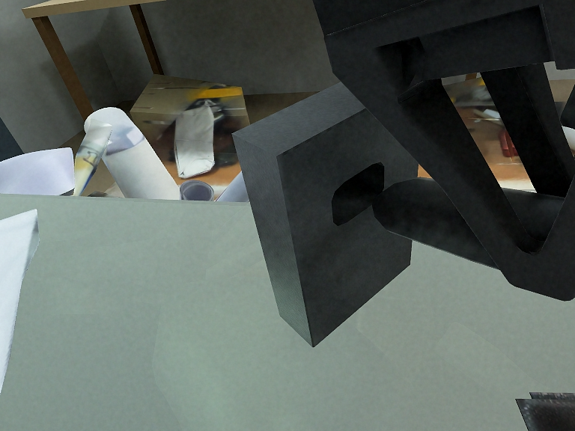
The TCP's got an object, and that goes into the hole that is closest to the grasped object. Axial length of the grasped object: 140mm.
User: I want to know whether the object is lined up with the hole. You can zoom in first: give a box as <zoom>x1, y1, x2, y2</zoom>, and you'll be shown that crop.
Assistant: <zoom>250, 90, 560, 400</zoom>
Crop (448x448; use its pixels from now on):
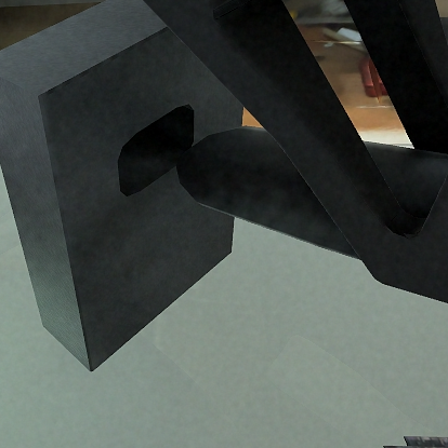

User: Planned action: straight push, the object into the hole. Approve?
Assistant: No. Tilt the object's tail end 9.7° down in the image and 9.5° away from the camera, pivoting on its leading end. Shift the object 2.7 mm down in the image and 7.8 mm towards the camera. Then guide it straight in.
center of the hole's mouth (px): x=158, y=150
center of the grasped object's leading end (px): x=199, y=159
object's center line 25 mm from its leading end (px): x=283, y=179
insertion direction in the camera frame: [-0.63, -0.41, 0.66]
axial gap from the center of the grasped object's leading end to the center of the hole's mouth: 8.0 mm
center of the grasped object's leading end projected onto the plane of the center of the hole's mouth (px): x=176, y=148
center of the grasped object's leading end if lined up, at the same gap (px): x=181, y=161
